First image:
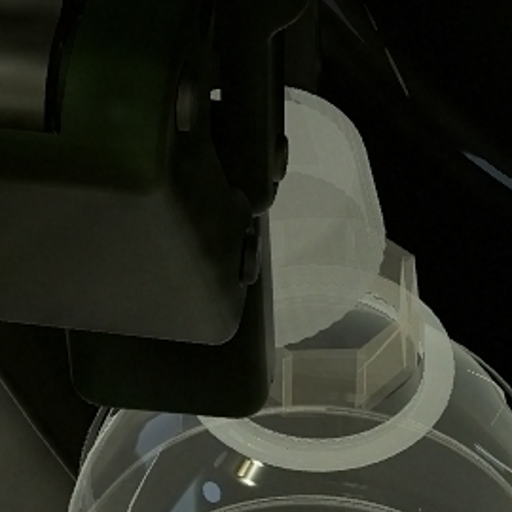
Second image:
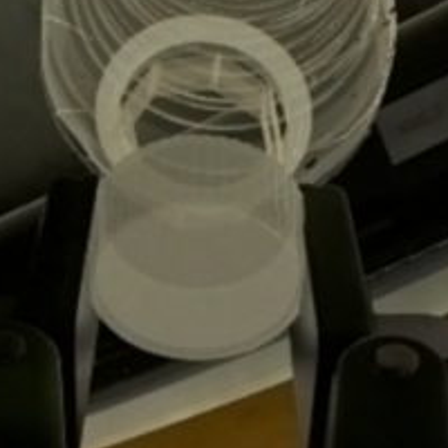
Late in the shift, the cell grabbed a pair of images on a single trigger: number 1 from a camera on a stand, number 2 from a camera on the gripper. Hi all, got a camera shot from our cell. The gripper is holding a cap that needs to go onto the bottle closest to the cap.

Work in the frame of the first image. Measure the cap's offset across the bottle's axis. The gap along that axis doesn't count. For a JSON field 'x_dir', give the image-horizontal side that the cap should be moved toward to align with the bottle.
right

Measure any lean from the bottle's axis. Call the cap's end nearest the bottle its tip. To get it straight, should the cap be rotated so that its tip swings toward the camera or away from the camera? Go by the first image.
Toward the camera

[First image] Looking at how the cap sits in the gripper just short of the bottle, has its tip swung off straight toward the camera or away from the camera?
Its tip has swung 3° away from the camera.

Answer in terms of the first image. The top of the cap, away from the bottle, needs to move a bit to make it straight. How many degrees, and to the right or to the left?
10° to the right

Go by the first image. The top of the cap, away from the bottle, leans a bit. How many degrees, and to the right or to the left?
10° to the left
